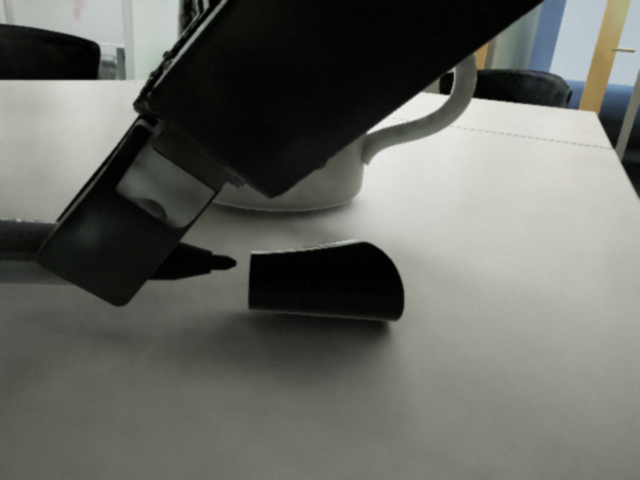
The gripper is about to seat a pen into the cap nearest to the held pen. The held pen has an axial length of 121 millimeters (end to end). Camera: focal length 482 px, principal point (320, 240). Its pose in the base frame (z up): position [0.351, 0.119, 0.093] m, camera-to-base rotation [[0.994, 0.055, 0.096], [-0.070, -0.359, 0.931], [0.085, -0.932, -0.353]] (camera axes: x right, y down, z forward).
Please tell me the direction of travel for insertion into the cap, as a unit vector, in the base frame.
[1.00, 0.00, 0.02]
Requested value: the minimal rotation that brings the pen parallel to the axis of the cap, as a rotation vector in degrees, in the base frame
[0, -6, -11]
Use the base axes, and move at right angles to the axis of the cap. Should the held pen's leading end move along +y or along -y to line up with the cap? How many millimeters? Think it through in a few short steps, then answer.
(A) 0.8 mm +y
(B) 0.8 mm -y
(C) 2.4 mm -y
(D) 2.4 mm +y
Move down in the image ≈ 4.5 mm, along [0.02, -0.42, -0.91]
Move farther from the camera ≈ -0.6 mm, along [0.01, 0.91, -0.42]
y: 4.5 × -0.42 + -0.6 × 0.91 = -2.4 mm
Answer: C
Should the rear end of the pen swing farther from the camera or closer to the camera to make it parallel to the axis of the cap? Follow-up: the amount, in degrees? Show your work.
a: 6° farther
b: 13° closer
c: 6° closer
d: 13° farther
Leading end at (236, 263)
50 mm back along its center line: (22, 251)
If it were straight, that would be at (39, 256)
The difference has a component of 22.6 px closer to the camera
At about 2.06 px/mm, that's 22.6 / 2.06 = 11.0 mm
Its rear end leans asin(11.0 / 50) = 13° that way, so its leading end points farther from the camera
Answer: d
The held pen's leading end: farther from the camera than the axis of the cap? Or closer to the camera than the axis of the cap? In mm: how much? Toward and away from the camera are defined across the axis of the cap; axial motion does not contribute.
Hard to tell from this view: somewhere between 16.0 mm closer and 5.0 mm farther. A closer look or another angle would help.
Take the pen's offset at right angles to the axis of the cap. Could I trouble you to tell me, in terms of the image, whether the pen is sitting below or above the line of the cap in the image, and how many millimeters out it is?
Above, 4.5 mm
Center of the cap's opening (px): (250, 280)
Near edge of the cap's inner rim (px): (249, 281)
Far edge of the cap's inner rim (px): (251, 280)
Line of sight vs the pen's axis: 82°
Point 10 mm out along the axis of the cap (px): (212, 279)
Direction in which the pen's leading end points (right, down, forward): [0.95, 0.07, 0.31]
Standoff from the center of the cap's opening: 3.8 mm
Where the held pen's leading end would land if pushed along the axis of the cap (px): (251, 263)
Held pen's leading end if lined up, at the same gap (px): (236, 280)
